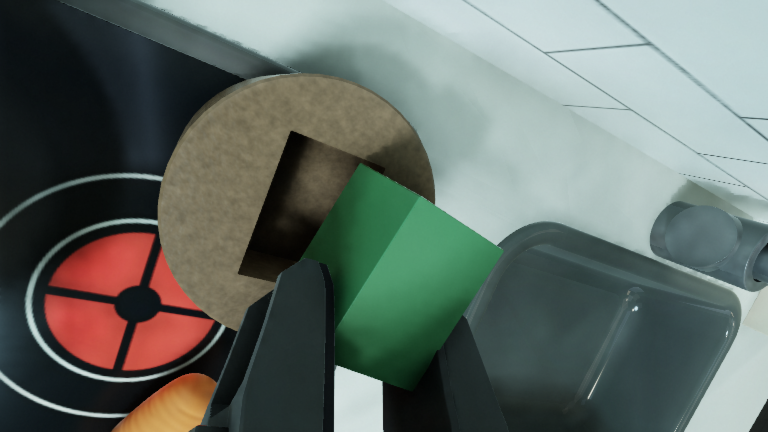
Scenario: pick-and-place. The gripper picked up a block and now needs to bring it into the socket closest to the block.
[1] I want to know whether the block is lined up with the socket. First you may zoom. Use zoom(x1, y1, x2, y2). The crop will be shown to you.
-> zoom(200, 70, 530, 400)
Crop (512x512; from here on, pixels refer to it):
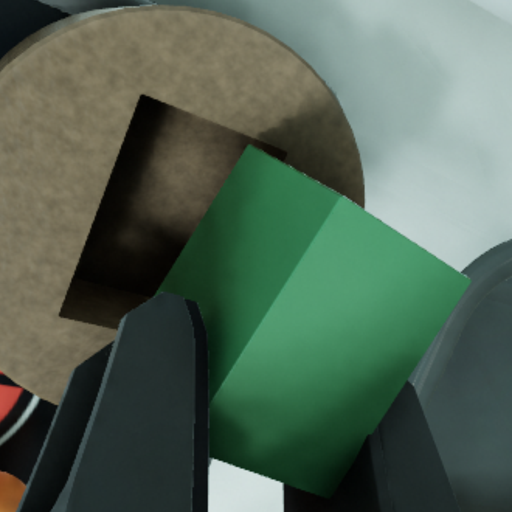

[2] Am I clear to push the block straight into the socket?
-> Not yet. Twist the block 11 degrees counterclockwise, as seen from its tail end. Shift the block 1.27 cm left and 0.78 cm up in the image. Then push it straight in.

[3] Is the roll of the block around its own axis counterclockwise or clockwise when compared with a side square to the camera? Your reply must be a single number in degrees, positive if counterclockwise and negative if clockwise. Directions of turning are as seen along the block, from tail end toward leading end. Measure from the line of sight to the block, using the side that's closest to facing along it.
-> 17

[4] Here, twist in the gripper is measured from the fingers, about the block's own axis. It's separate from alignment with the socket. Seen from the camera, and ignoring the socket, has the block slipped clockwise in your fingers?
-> Yes

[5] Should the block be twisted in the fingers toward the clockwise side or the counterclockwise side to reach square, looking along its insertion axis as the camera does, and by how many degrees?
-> the counterclockwise side, 9 degrees

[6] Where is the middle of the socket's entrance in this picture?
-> (176, 231)

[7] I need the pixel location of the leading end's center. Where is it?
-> (249, 267)

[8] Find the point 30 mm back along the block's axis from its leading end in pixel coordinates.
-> (315, 338)

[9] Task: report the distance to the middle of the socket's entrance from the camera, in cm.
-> 11.8 cm

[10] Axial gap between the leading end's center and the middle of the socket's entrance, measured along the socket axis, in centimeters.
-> 0.20 cm

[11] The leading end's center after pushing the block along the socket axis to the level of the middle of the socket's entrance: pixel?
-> (245, 263)
